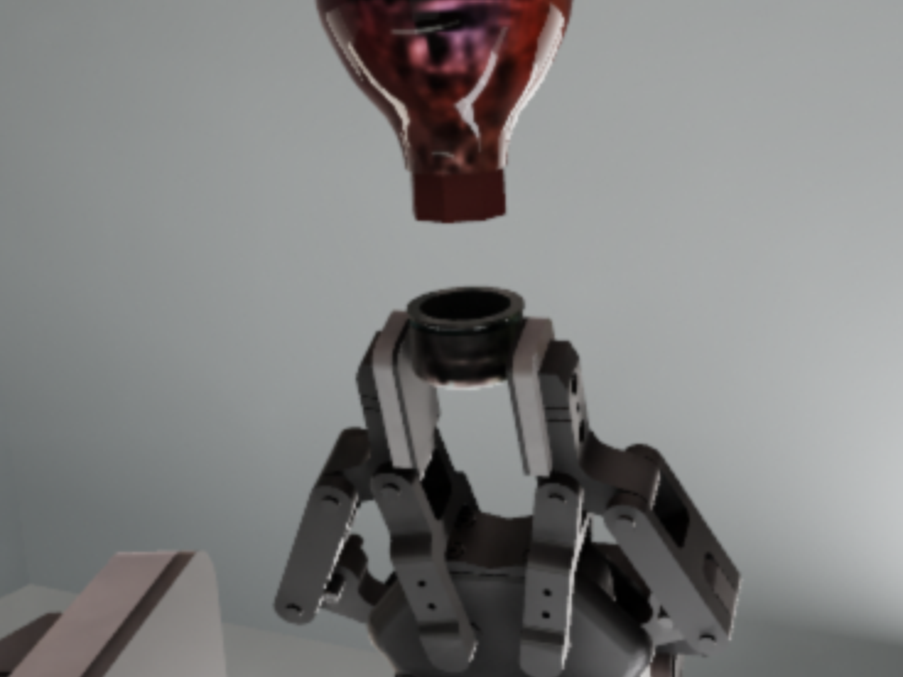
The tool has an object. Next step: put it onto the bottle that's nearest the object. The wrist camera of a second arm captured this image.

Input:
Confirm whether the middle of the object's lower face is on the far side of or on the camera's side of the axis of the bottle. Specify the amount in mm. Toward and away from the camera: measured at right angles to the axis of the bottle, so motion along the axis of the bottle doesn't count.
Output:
Can't tell exactly from this view: somewhere between 12.0 mm to the camera's side and 2.0 mm to the far side. I'd look again from closer, or from another side.

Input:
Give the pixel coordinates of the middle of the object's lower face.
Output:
(465, 304)

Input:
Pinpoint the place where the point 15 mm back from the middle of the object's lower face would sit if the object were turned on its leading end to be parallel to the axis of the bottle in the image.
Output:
(469, 361)

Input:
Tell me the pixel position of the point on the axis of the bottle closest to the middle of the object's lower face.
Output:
(465, 304)

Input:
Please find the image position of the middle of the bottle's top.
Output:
(459, 214)

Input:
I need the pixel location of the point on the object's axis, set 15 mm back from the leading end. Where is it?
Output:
(469, 359)

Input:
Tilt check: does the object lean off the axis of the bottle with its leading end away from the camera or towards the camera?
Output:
towards

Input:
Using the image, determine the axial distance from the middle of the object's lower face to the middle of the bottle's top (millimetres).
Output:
23.5 mm

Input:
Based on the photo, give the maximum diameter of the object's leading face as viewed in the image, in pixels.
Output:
118 px

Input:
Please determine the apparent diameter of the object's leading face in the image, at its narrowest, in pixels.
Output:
38 px

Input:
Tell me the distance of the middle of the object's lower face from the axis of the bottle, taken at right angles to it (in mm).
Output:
0.3 mm
